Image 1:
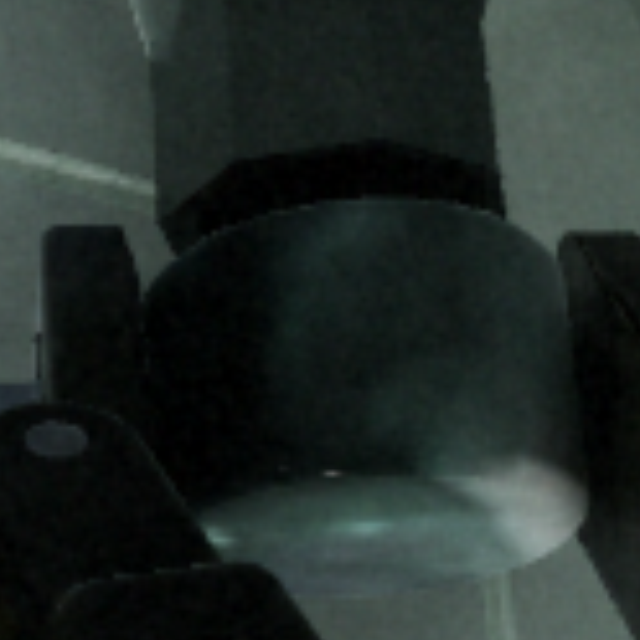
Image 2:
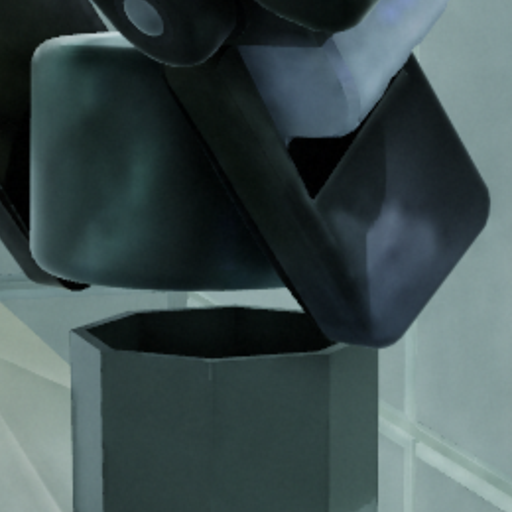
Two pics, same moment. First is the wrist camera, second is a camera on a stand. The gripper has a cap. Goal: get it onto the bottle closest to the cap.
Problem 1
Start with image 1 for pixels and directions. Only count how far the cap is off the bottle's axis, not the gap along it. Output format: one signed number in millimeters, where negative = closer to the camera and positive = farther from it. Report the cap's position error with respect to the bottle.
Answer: -1.5
